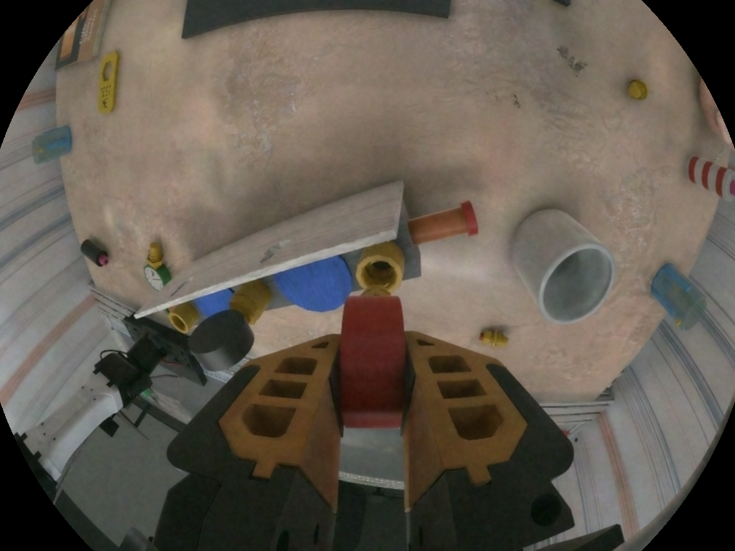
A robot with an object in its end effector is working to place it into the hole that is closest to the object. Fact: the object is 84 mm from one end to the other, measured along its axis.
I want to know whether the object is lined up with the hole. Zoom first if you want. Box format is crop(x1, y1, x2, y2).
crop(310, 230, 470, 390)
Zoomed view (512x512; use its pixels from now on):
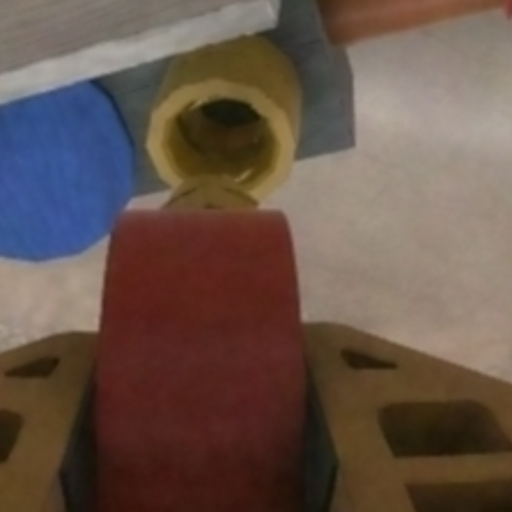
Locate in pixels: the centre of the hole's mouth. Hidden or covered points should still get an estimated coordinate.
(220, 146)
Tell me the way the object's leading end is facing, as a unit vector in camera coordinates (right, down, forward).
[0.02, -0.33, 0.94]
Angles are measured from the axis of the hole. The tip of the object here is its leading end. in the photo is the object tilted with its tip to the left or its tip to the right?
left
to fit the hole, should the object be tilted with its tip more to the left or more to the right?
right
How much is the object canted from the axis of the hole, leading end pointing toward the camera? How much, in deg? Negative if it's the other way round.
-14
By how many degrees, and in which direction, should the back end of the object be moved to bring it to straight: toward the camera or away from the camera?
14°, away from the camera
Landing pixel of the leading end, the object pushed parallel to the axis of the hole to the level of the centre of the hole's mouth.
(223, 147)
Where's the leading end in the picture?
(209, 210)
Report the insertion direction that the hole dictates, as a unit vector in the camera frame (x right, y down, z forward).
[0.16, -0.53, 0.84]
